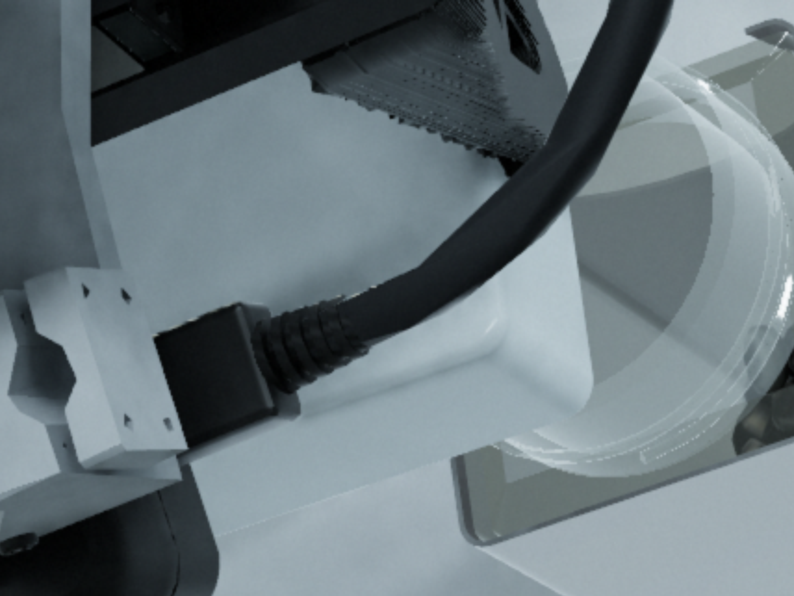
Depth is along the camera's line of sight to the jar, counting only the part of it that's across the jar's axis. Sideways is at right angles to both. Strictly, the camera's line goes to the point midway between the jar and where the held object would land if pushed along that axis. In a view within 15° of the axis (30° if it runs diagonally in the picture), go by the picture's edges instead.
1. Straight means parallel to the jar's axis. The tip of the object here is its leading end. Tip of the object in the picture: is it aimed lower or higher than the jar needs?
lower

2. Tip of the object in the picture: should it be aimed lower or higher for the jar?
higher

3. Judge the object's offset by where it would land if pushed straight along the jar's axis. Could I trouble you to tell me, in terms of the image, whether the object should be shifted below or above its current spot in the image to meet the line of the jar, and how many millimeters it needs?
Above, 17 mm

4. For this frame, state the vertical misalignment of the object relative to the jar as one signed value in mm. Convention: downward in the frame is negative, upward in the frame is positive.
-17 mm

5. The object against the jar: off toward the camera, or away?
away
